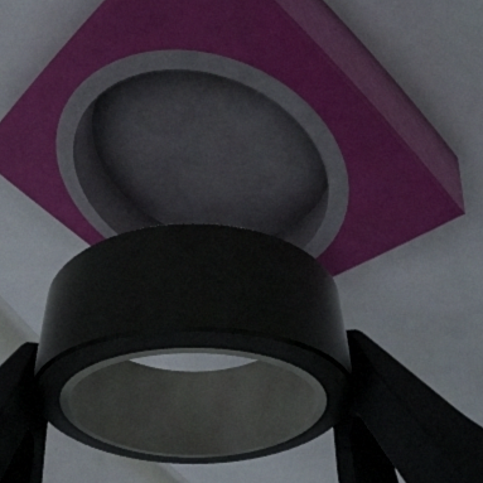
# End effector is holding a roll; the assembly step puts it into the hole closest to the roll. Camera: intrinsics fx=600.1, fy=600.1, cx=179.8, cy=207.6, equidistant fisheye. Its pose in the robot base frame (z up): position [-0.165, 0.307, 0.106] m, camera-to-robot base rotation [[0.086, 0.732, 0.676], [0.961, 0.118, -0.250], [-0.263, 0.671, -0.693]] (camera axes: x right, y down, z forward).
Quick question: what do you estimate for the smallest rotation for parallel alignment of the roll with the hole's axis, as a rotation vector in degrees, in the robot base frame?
[14, -4, 0]
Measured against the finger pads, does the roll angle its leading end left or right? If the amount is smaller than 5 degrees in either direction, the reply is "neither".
neither
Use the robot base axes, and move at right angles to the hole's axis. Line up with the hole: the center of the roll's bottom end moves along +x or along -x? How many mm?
-x, 5.6 mm
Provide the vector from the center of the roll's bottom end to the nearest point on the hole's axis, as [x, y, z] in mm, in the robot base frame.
[-5.6, -6.4, 0.0]
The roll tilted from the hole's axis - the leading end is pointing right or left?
Left
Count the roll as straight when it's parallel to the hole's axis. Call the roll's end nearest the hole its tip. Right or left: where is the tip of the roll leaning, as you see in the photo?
left
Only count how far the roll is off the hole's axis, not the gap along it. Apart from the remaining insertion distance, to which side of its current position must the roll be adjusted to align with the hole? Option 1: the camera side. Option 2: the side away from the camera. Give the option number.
1
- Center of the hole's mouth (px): [195, 184]
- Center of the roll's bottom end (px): [193, 319]
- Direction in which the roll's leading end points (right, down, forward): [0.02, -0.73, 0.69]
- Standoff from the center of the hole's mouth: 28.5 mm
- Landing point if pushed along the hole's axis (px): [227, 208]
